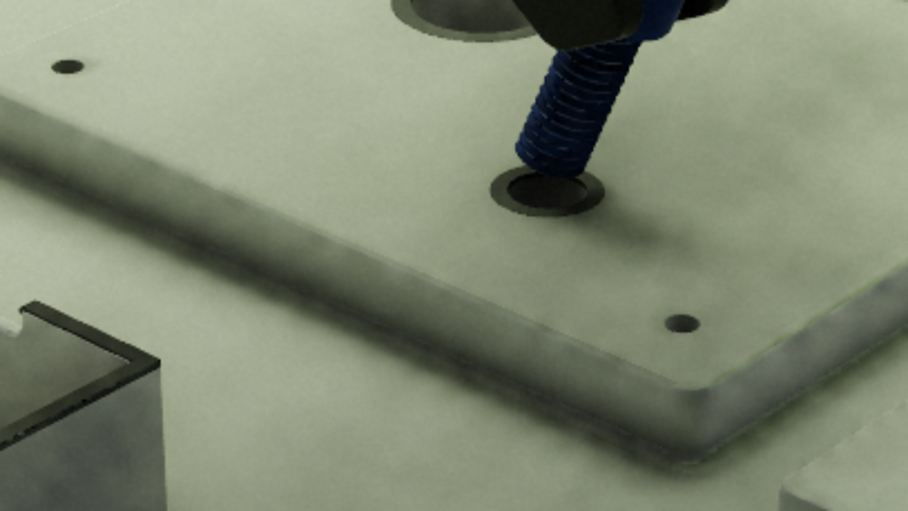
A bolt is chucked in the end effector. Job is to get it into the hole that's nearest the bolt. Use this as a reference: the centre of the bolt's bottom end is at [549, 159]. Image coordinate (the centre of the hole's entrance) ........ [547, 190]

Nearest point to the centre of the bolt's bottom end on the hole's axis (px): [547, 161]
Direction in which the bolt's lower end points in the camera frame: [-0.37, 0.76, 0.54]
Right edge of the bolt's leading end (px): [584, 170]
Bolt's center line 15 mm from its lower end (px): [597, 48]

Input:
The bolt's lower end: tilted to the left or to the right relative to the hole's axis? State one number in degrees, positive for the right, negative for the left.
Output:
-19.7

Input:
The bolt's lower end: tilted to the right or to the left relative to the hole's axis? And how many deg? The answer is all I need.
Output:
Left, 19.7 degrees
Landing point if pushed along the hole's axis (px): [548, 187]
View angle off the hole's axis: 62.4 degrees

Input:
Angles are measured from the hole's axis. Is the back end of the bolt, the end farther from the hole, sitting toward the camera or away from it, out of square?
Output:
Toward the camera

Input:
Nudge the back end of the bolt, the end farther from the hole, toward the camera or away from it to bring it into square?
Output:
Away from it
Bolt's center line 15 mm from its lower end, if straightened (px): [551, 34]
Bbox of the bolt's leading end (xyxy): [514, 136, 583, 181]

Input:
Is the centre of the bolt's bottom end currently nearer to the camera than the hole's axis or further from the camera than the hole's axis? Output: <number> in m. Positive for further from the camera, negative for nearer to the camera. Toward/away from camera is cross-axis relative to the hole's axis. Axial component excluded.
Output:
0.0006
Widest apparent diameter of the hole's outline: 80 px
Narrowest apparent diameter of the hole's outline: 37 px
